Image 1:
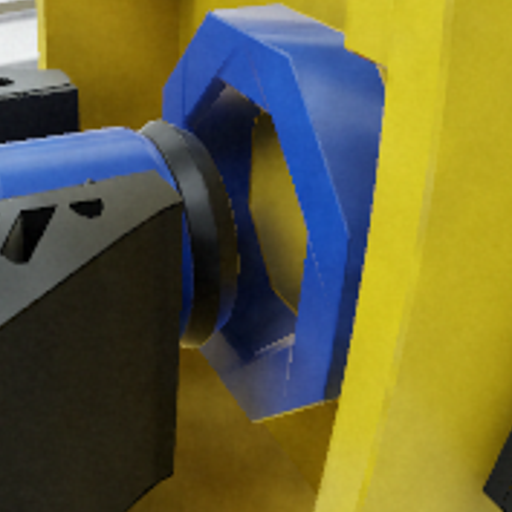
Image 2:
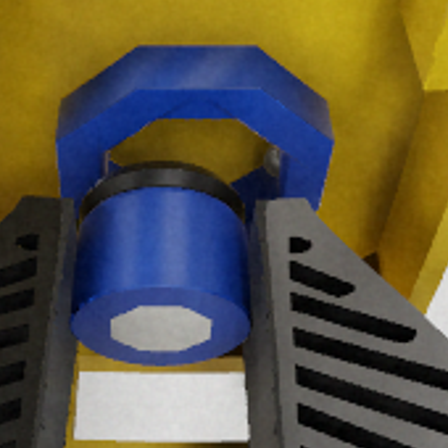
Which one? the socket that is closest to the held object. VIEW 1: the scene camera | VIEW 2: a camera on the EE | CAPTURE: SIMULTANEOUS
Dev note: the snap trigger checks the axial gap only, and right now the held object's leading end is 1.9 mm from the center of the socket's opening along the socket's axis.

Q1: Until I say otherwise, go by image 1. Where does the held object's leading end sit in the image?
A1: x=196, y=230

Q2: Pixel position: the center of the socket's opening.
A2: x=233, y=223

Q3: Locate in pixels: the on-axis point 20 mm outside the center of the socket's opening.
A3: x=19, y=258

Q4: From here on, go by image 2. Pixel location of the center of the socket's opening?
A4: x=192, y=181

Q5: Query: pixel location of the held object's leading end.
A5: x=162, y=202

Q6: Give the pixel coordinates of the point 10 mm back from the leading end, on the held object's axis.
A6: x=161, y=265

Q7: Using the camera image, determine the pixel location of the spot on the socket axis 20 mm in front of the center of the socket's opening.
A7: x=195, y=308

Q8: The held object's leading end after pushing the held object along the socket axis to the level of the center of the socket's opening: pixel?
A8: x=162, y=192

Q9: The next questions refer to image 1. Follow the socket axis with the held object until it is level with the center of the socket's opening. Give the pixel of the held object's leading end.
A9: x=213, y=226

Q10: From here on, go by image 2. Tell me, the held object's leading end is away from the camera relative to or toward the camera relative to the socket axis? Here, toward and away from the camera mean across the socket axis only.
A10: Away

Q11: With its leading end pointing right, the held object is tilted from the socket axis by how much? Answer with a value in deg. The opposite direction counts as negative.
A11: 0

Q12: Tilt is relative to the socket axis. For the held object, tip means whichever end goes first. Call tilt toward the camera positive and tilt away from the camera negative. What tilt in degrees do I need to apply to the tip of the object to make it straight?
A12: -2°
